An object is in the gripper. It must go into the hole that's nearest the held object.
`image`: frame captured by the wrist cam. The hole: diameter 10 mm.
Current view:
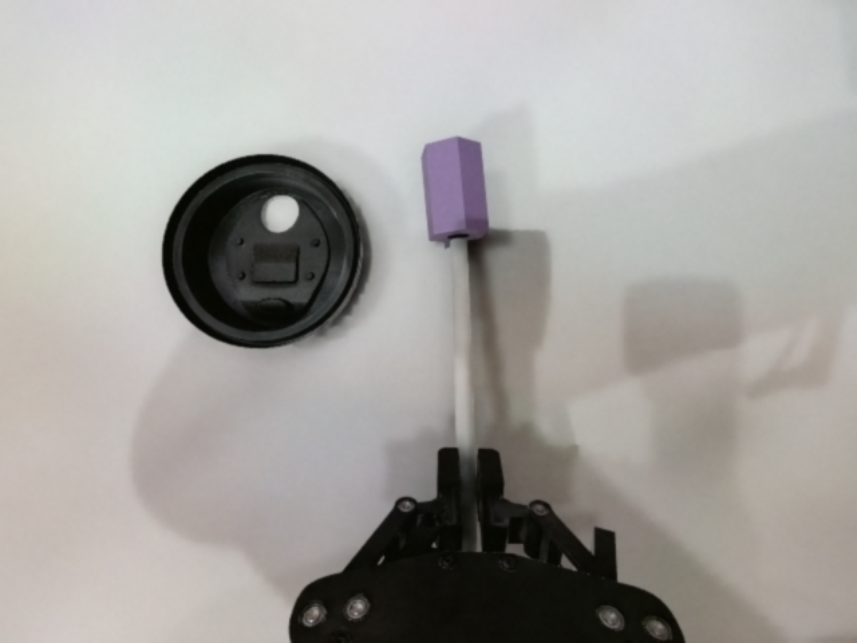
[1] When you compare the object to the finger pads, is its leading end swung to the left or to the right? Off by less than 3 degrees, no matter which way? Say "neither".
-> neither

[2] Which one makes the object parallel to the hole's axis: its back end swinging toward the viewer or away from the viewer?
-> Away

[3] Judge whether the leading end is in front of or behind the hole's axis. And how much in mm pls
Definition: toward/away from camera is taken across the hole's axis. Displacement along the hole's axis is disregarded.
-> Can't tell exactly from this view: probably between 0.0 mm and 13.0 mm behind. I'd look again from closer, or from another side.
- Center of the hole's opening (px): (458, 236)
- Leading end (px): (458, 241)
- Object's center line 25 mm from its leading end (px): (459, 293)
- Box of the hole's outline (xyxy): [446, 233, 469, 238]
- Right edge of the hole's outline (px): (469, 235)
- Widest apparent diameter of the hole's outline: 23 px
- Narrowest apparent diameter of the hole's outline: 5 px
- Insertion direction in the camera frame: [-0.09, -1.00, 0.02]
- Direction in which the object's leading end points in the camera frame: [0.00, -0.96, 0.29]
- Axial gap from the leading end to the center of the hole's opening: 1.0 mm
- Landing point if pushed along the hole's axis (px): (458, 239)
